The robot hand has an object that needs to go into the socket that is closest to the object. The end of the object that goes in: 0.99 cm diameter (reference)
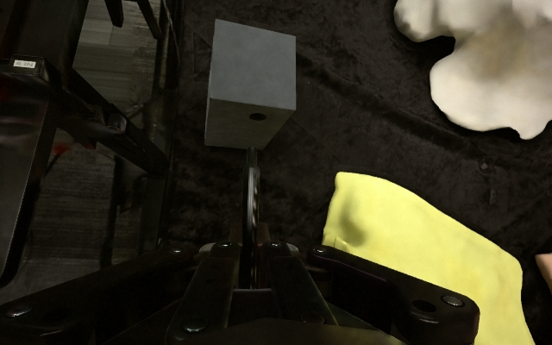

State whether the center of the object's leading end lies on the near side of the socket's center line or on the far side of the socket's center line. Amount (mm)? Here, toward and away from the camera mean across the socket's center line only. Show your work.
Leading end at (252, 148), socket at (257, 116)
Gap along the axis ≈ 19.4 mm
Pushed straight in, it lands at (253, 118)
Its miss has a component of 1.9 px to the far side
Scale that way ≈ 0.67 px/mm
Offset = 1.9 / 0.67 = 2.8 mm
Answer: Far side, 2.8 mm

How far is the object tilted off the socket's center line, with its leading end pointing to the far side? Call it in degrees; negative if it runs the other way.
-4

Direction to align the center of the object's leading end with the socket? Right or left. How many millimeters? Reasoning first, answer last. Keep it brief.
Leading end at (252, 148), socket at (257, 116)
Gap along the axis ≈ 19.4 mm
Pushed straight in, it lands at (253, 118)
Its miss has a component of 4.5 px left
Scale that way ≈ 1.62 px/mm
Offset = 4.5 / 1.62 = 2.8 mm
Answer: Right, 2.8 mm
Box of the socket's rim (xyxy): [249, 113, 266, 120]
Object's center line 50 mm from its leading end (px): (249, 232)
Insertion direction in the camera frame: [0.01, -0.98, 0.22]
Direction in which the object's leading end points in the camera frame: [0.02, -0.99, 0.15]
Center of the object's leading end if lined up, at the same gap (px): (257, 147)
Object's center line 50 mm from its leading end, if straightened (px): (249, 232)
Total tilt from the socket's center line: 4°
